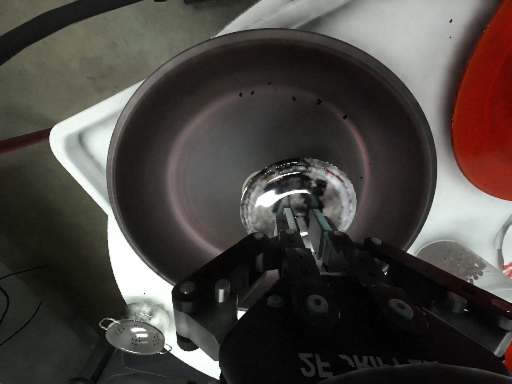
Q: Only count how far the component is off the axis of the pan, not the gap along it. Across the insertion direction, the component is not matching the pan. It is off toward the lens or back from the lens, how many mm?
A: Toward the lens, 23 mm.

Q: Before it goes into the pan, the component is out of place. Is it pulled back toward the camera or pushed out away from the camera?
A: Pulled back

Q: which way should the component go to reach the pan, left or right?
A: left
